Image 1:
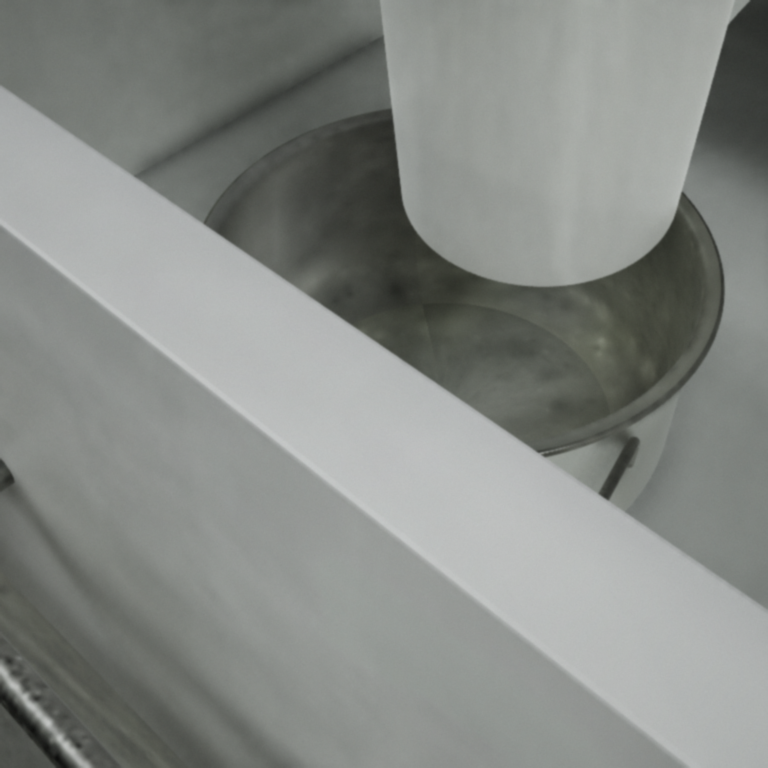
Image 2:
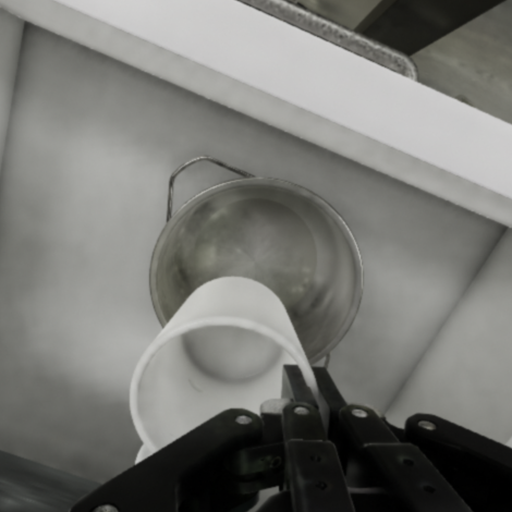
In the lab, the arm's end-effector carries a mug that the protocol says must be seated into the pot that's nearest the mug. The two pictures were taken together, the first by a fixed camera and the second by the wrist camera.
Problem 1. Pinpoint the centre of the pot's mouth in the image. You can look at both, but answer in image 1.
(455, 254)

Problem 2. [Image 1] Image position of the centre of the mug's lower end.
(538, 186)

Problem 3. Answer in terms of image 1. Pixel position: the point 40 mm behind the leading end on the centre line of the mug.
(549, 43)

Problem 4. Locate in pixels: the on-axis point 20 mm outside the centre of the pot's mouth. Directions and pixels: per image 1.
(458, 183)

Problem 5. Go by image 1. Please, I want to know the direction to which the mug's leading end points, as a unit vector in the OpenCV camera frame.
[0.05, 0.61, 0.79]

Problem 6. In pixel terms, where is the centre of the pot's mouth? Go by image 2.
(254, 288)

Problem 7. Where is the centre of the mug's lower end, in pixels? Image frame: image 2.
(233, 330)

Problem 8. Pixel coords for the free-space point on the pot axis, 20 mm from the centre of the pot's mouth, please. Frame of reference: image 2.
(254, 301)

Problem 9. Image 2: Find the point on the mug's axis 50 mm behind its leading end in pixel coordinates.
(228, 368)

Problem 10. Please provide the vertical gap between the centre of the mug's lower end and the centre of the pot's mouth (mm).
5.1 mm

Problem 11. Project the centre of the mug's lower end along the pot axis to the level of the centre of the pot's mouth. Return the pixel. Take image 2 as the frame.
(233, 327)

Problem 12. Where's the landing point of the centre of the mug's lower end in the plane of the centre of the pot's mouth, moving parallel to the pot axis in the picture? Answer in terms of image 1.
(536, 203)

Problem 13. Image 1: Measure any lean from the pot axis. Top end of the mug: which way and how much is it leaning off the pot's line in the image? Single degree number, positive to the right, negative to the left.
-2°

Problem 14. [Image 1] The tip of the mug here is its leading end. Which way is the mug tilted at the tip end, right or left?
Right

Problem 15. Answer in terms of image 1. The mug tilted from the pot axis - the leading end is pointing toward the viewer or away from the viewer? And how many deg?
Away, 5 degrees

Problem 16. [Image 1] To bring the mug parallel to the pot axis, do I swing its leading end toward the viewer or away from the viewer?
Toward

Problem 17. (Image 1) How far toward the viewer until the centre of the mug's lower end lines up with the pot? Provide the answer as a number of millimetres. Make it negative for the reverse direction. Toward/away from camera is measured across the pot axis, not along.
20.1

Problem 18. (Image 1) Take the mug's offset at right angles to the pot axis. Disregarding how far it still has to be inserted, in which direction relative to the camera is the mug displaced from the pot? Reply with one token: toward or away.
away
